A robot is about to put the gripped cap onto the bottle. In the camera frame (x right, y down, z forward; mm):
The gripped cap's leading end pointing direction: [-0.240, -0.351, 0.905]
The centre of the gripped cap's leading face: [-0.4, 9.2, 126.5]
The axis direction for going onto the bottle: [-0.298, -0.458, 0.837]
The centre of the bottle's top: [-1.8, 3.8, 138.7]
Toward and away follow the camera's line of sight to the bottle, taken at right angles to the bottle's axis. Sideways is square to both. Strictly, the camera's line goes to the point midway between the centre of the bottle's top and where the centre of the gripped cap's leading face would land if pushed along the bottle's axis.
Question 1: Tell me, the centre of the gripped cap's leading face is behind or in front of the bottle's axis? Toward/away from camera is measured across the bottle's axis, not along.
in front

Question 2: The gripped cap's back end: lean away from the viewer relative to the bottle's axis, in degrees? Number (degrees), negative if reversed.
-8

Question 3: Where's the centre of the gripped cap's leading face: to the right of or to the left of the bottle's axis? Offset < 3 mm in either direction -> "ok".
ok
